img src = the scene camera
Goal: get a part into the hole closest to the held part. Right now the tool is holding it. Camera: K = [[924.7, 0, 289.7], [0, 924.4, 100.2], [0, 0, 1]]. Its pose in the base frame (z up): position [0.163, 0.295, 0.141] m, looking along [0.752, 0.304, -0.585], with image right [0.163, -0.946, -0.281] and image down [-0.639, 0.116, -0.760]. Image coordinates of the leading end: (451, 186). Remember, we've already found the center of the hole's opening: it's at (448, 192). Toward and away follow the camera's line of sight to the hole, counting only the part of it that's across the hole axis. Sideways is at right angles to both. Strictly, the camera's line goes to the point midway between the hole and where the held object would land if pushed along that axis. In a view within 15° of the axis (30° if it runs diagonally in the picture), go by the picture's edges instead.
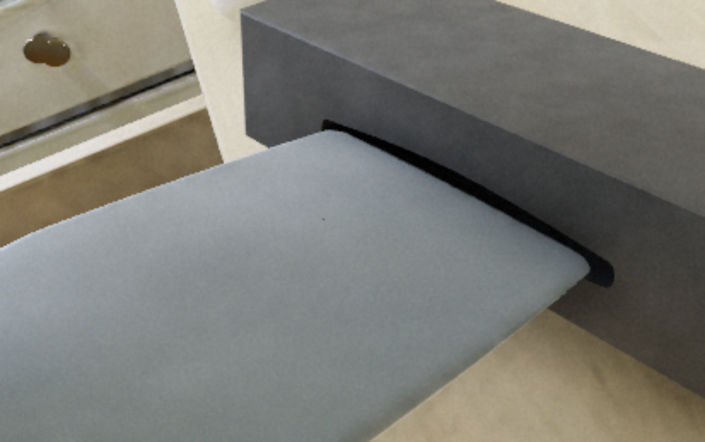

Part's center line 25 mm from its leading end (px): (340, 244)
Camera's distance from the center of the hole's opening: 15.6 cm
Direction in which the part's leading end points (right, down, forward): [0.75, -0.28, 0.61]
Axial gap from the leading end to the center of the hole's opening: 1.7 mm
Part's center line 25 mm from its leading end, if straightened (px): (340, 251)
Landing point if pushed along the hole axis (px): (458, 182)
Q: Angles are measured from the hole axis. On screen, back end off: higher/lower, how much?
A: Higher, 2°
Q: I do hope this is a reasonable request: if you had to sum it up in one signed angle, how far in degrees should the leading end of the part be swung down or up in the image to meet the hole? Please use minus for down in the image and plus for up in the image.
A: +2°
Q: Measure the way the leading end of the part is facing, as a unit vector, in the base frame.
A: [0.75, -0.55, -0.35]
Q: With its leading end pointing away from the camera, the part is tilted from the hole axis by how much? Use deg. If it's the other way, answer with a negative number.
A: 2
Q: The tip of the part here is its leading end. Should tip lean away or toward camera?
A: toward
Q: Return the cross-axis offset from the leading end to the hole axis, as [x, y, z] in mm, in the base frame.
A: [0.5, 2.0, -2.5]
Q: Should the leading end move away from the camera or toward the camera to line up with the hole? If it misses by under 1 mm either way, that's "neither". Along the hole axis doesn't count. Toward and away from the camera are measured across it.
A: Away
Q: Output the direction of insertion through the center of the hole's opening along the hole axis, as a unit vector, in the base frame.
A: [0.77, -0.56, -0.30]
